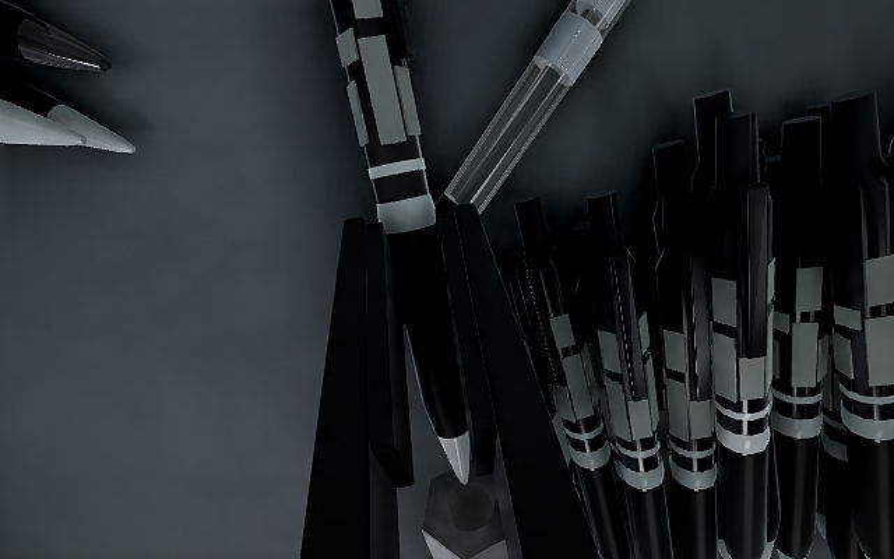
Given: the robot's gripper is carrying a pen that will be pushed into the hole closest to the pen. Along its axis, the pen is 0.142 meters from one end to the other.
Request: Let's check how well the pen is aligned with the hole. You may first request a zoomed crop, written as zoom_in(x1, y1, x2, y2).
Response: zoom_in(340, 279, 620, 559)
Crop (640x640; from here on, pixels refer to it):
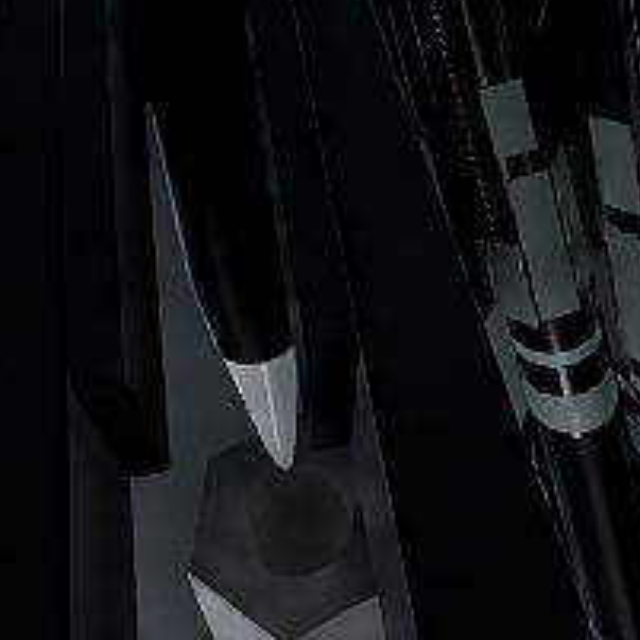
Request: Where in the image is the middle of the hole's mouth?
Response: (295, 516)
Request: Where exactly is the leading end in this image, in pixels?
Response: (285, 464)
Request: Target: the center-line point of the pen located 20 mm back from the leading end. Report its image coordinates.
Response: (248, 295)
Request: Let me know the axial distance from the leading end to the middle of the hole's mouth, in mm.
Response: 1.9
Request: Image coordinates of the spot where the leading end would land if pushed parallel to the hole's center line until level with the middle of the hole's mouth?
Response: (287, 474)
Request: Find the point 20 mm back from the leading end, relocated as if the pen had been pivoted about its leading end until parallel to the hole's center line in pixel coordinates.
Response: (252, 346)
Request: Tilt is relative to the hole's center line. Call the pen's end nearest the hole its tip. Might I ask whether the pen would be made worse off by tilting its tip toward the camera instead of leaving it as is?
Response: Yes
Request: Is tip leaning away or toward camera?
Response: toward
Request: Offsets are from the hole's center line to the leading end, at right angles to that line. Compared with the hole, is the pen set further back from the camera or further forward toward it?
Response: Further back
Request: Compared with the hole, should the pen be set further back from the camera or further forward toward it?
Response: Further forward
